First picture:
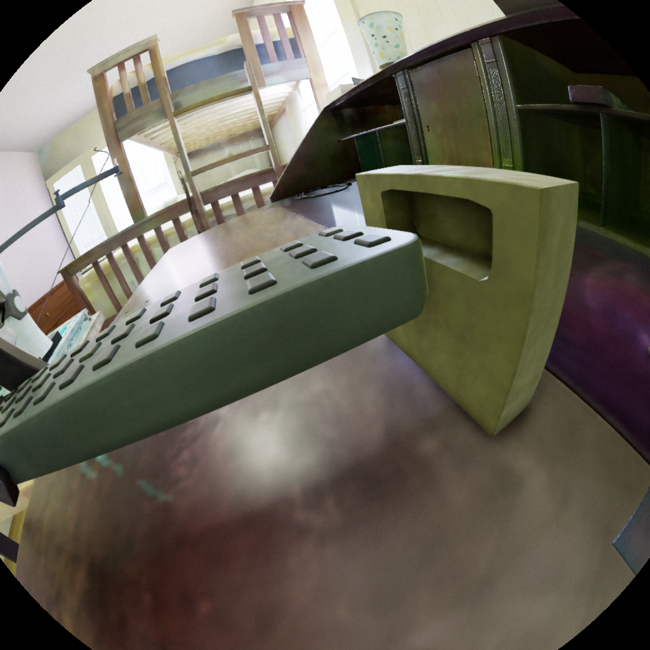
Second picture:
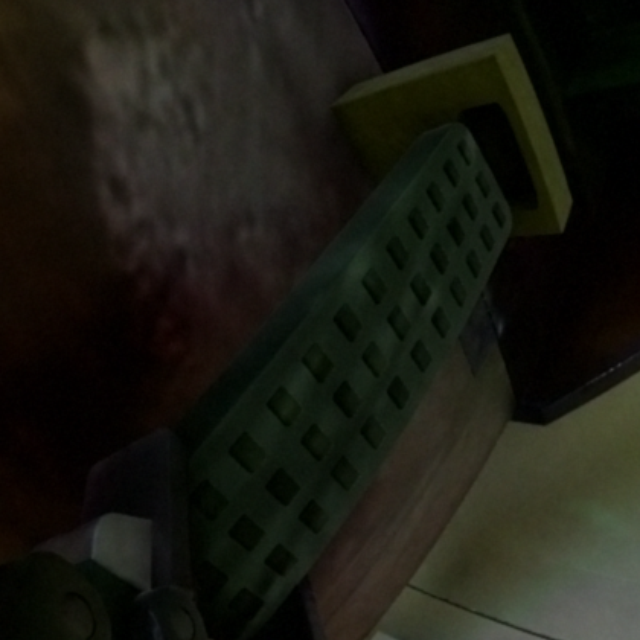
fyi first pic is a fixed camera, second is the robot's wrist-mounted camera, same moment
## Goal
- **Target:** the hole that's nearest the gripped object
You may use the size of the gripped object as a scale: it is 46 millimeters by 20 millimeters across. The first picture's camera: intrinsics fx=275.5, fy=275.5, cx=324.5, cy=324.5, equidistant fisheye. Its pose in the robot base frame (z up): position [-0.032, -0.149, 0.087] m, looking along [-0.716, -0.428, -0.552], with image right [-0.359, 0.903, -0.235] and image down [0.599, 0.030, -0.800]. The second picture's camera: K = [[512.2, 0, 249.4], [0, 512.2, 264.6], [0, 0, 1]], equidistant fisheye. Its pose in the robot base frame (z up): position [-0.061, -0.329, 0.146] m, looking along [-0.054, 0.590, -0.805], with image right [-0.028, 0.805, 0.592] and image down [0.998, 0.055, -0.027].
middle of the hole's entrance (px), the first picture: (428, 227)
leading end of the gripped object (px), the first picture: (386, 255)
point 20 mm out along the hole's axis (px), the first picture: (370, 246)
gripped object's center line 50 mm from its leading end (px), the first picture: (217, 324)
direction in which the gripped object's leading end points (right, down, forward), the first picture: [0.90, -0.40, 0.18]
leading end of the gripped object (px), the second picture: (471, 173)
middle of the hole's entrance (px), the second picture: (499, 161)
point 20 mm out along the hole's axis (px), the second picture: (483, 190)
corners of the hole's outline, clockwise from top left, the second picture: (452, 112), (500, 101), (541, 209), (496, 213)
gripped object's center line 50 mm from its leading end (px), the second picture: (415, 263)
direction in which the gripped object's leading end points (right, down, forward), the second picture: [0.61, -0.65, 0.46]
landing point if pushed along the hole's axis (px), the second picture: (482, 155)
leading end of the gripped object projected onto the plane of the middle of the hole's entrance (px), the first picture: (421, 242)
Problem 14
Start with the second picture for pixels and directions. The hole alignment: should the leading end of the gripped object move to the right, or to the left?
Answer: right
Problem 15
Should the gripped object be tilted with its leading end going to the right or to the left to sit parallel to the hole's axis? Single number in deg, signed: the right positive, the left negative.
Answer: 0
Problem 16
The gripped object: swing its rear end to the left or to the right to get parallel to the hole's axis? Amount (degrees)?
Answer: 0 degrees
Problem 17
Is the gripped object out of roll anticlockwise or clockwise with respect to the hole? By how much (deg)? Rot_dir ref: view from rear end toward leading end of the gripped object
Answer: anticlockwise, 6 degrees
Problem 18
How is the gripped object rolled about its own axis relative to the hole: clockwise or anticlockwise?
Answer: anticlockwise
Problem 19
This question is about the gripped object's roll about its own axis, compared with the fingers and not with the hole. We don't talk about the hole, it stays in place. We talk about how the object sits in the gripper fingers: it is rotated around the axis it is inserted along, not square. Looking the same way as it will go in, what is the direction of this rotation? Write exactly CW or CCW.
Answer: CCW
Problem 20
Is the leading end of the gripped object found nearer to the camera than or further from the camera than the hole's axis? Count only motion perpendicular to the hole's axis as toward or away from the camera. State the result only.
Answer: further
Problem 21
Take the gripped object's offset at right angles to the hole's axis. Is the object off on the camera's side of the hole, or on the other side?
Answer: the other side
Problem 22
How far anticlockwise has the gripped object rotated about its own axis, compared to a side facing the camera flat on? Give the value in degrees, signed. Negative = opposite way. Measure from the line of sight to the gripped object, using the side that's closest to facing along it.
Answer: -36
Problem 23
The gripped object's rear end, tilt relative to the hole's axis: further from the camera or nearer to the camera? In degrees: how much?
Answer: 0 degrees
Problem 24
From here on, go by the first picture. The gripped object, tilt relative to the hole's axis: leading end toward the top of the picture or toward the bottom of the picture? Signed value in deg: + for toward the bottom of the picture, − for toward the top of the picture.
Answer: 0
